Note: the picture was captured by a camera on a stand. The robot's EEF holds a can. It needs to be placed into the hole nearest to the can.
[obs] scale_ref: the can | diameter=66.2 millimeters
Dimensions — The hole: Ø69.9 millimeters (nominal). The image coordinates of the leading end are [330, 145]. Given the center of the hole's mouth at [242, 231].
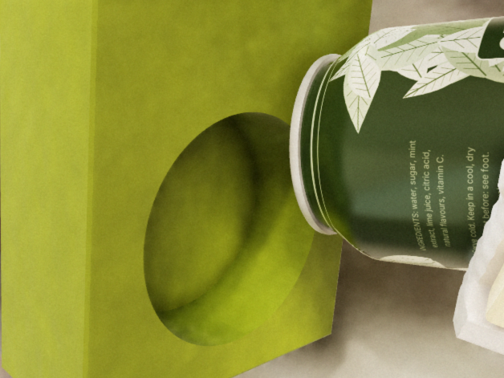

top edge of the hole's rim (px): [274, 116]
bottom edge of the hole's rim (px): [211, 346]
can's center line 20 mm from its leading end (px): [394, 146]
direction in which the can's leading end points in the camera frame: [-0.84, -0.05, 0.53]
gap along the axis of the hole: 8.1 mm
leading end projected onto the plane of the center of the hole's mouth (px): [310, 141]
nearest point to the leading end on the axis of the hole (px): [262, 239]
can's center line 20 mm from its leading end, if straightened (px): [387, 156]

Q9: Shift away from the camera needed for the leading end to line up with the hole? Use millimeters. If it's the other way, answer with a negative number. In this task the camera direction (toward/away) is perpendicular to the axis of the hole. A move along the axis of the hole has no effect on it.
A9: -19.5

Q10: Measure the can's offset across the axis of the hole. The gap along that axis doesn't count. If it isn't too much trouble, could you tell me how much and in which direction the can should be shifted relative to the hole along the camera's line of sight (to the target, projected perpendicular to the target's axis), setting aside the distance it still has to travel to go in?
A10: 19.5 mm toward the camera

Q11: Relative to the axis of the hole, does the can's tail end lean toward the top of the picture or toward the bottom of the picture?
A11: up

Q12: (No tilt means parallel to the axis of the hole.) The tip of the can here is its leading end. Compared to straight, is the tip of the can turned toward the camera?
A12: Yes

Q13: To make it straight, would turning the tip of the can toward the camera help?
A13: No
